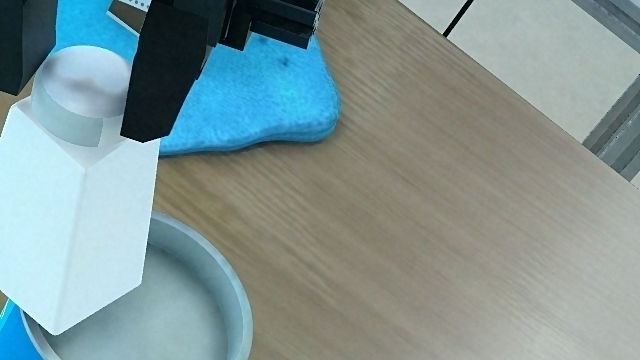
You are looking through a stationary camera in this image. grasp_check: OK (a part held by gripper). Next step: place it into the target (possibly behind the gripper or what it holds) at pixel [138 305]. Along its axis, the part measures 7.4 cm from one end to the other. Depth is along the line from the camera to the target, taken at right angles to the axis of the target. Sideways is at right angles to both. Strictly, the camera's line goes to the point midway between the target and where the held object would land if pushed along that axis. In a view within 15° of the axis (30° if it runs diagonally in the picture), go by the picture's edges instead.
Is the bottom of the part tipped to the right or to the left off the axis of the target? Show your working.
Bottom at x=50, y=269
50 mm back along its center line: x=82, y=140
If it were straight, that would be at x=109, y=159
The difference has a component of 33.3 px to the left
At about 4.08 px/mm, that's 33.3 / 4.08 = 8.2 mm
Its back end leans asin(8.2 / 50) = 9° that way, so its bottom points to the right
=> right
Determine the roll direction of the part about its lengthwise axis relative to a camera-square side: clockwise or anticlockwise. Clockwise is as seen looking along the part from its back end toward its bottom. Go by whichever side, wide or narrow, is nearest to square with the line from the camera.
clockwise
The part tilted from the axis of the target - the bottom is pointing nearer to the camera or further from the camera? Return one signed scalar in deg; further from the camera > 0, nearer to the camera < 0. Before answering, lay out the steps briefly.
Bottom at x=50, y=269
50 mm back along its center line: x=82, y=140
If it were straight, that would be at x=109, y=159
The difference has a component of 5.6 px further from the camera
At about 3.05 px/mm, that's 5.6 / 3.05 = 1.8 mm
Its back end leans asin(1.8 / 50) = 2° that way, so its bottom points nearer to the camera
=> -2
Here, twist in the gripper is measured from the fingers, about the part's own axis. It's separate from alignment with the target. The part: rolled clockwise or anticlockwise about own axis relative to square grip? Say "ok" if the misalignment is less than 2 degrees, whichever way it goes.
clockwise
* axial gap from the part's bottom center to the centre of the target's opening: 5.1 mm
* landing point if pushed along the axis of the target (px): x=44, y=279
